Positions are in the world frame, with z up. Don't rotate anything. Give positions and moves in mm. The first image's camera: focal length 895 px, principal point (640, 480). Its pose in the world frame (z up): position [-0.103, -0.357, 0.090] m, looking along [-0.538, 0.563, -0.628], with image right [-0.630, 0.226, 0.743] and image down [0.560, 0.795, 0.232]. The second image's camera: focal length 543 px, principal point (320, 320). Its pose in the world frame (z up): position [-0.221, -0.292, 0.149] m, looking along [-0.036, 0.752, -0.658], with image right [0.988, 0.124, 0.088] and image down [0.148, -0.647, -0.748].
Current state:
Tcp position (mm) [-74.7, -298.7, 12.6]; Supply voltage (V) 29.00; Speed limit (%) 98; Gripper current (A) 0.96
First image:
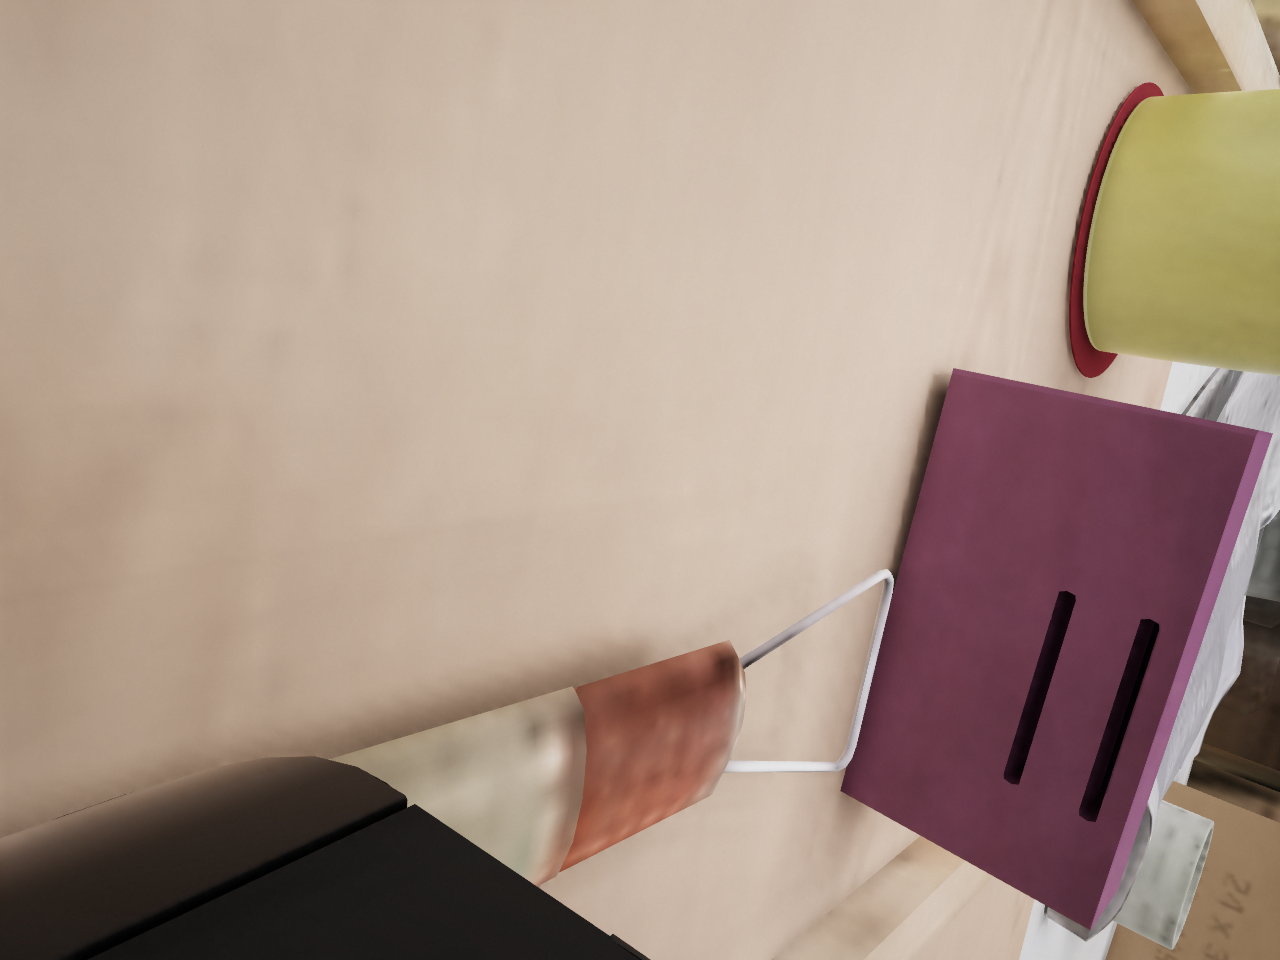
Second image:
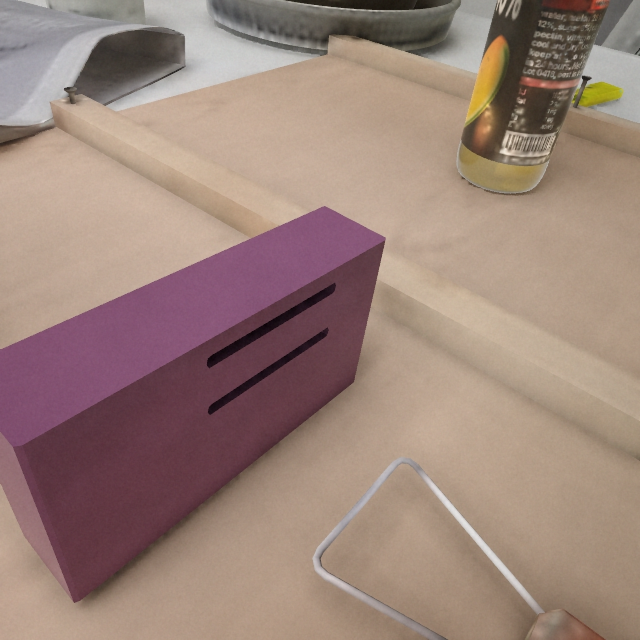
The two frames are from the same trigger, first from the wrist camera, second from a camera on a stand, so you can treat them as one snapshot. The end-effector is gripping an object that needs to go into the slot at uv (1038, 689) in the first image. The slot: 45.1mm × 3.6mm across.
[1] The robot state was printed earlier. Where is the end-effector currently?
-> [-74.7, -298.7, 12.6]
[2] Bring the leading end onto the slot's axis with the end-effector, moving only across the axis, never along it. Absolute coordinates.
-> [-73.4, -296.7, 35.8]
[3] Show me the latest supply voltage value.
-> 29.00 V
